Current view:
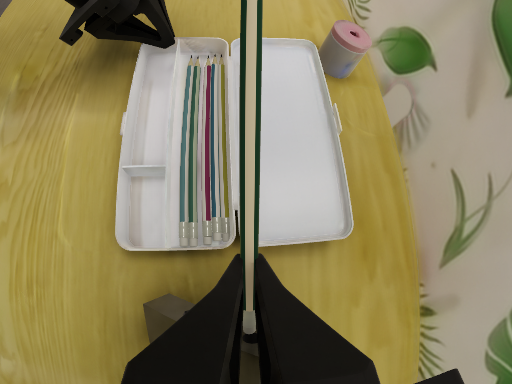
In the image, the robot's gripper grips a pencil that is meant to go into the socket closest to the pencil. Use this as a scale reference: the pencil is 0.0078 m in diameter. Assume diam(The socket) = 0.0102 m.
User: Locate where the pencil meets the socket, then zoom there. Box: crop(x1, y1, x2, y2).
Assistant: crop(200, 250, 300, 350)
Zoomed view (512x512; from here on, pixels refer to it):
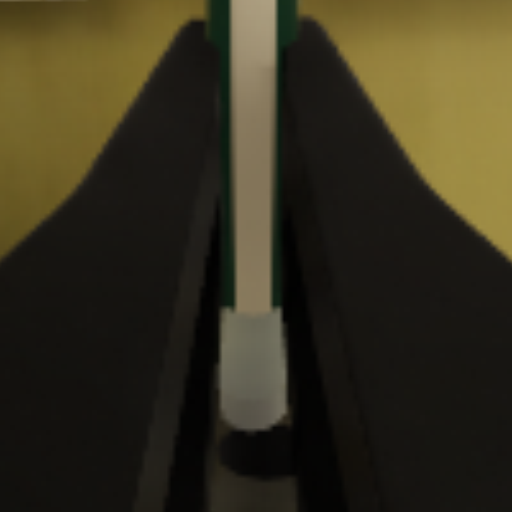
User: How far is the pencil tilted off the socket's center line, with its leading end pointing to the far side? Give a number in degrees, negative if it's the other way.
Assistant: +16
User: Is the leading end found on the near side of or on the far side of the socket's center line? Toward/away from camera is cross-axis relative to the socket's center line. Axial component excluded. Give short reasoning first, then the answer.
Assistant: Leading end at (252,410), socket at (267,450)
Gap along the axis ≈ 3.2 mm
Pushed straight in, it lands at (252,435)
Its miss has a component of 14.6 px to the far side
Scale that way ≈ 5.44 px/mm
Offset = 14.6 / 5.44 = 2.7 mm
Answer: far side
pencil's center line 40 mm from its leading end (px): (252,107)
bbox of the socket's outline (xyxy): [215, 422, 319, 480]
